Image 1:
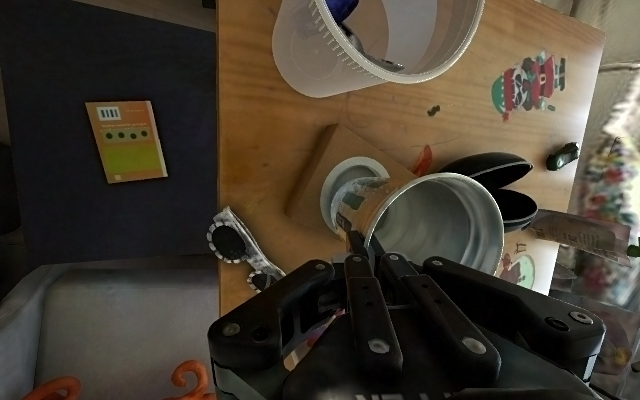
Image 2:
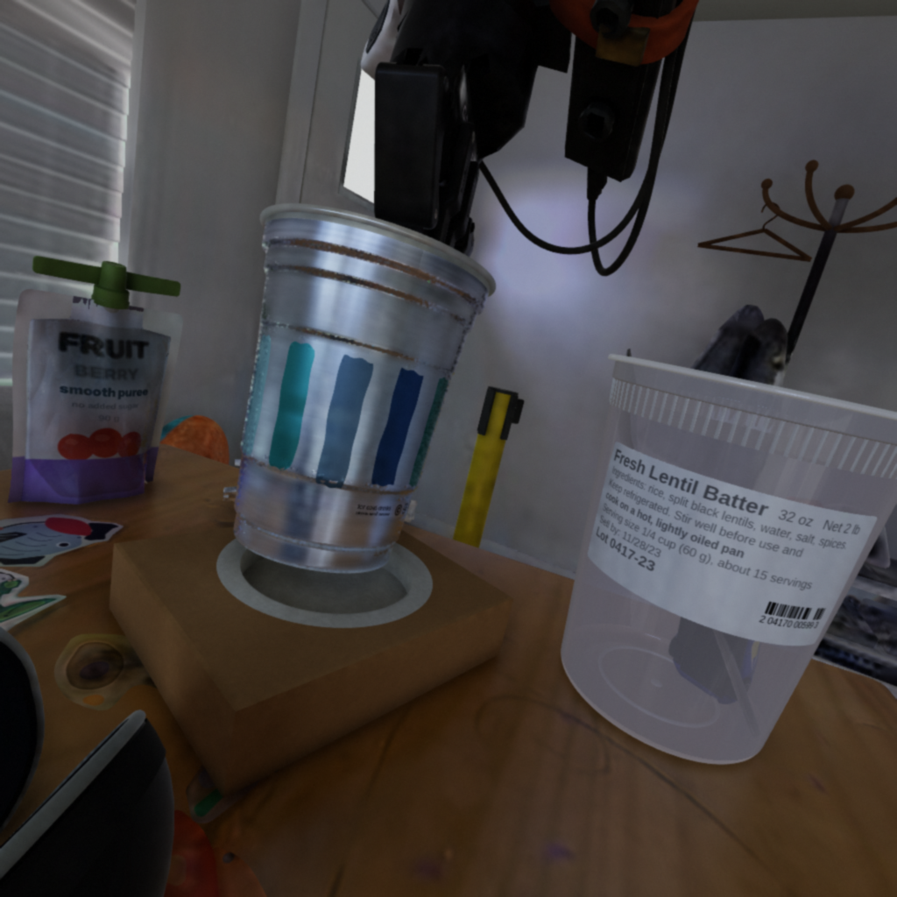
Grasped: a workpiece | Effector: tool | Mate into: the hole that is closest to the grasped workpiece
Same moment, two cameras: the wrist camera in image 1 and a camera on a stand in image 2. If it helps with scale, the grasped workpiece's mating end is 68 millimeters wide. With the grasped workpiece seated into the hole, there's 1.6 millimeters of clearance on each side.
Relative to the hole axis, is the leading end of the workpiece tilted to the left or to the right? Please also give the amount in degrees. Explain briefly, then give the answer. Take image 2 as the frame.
Leading end at (313, 543)
50 mm back along its center line: (340, 430)
If it were straight, that would be at (332, 431)
The difference has a component of 7.8 px to the right
At about 2.48 px/mm, that's 7.8 / 2.48 = 3.1 mm
Its tail end leans asin(3.1 / 50) = 4° that way, so its leading end points to the left
Final answer: Left, 4 degrees
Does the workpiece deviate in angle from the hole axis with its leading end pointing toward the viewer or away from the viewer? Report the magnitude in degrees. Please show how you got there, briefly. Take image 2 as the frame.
If it were straight, the workpiece would be seen about 65° from end-on
It's seen about 73° from end-on
Its tail end leans 73 - 65 = 8° away from the viewer, so its leading end points toward the viewer
Final answer: Toward, 8 degrees
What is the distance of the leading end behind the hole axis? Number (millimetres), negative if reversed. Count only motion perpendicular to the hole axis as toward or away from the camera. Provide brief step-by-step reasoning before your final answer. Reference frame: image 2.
Image 2: leading end at (313, 543), hole at (330, 566)
Image 1: leading end at (360, 208), hole at (358, 198)
Let g be the gap along the axis, d the offset away from image 2's camera, and s the offset to the right in image 2
s ≈ -8.3 mm
In image 2 it looks 8.3 mm out along the axis: 0.89 g + 0.46 d + 0.01 s = 8.3
In image 1 it looks 5.2 mm out along the axis: 0.53 g - 0.61 d - 0.59 s = 5.2
Solving: g = 6.7 mm, d = 5.3 mm
Final answer: 5.3
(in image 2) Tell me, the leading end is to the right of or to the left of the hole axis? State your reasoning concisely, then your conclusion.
Leading end at (313, 543), hole at (330, 566)
Gap along the axis ≈ 6.6 mm
Pushed straight in, it lands at (311, 558)
Its miss has a component of 19.8 px to the left
Scale that way ≈ 2.4 px/mm
Offset = 19.8 / 2.4 = 8.2 mm
Final answer: Left
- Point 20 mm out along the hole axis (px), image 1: (368, 202)
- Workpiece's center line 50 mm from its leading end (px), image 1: (382, 221)
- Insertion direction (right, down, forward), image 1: [-0.37, -0.18, 0.91]
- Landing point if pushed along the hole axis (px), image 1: (357, 207)
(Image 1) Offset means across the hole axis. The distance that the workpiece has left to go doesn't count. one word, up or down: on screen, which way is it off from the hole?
down
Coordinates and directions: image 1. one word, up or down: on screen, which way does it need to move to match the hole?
up
